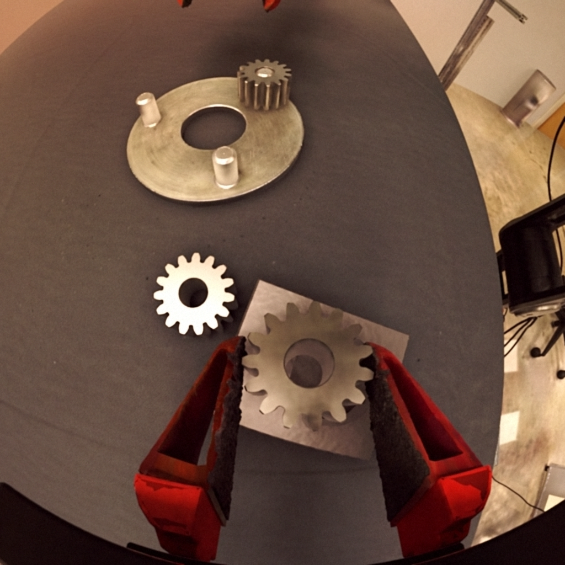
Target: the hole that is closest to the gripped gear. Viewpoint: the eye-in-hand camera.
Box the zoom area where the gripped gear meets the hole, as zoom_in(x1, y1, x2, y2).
zoom_in(140, 270, 410, 540)
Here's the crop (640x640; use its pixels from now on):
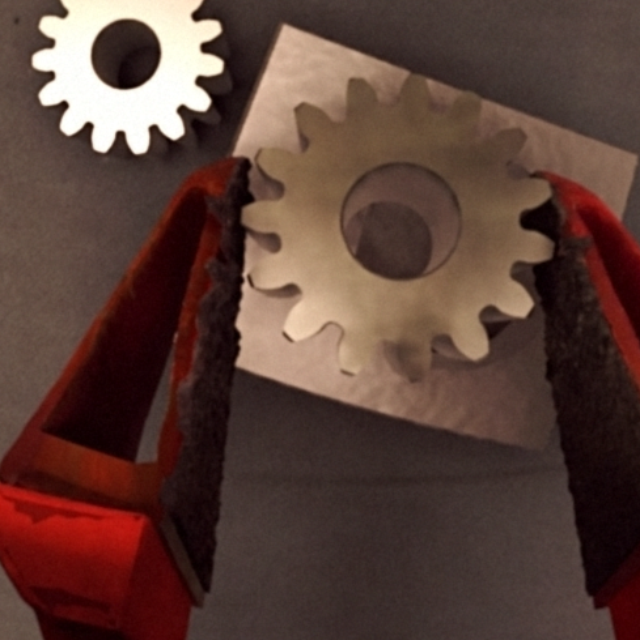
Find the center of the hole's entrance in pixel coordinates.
(467, 262)
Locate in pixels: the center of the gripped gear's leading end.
(386, 245)
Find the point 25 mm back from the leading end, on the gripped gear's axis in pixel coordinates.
(401, 221)
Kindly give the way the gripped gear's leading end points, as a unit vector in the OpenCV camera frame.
[-0.01, 0.44, 0.90]
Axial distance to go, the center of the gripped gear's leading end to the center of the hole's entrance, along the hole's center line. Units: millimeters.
14 mm
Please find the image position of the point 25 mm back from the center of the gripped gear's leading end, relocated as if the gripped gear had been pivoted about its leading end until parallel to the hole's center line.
(419, 258)
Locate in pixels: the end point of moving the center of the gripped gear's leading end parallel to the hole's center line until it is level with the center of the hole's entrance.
(374, 240)
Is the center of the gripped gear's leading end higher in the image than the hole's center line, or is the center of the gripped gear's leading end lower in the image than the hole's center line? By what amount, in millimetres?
Higher, 5 mm
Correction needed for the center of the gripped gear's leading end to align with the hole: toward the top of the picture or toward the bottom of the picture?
Down
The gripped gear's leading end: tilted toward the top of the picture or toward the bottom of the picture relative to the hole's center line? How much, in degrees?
Down, 11 degrees
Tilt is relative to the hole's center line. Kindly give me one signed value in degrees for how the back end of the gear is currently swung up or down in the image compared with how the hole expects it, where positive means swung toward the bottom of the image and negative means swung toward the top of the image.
-11°
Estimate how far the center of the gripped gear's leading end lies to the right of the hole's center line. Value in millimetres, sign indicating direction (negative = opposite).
-18
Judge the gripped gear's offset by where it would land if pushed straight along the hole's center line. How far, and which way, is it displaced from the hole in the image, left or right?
18 mm left
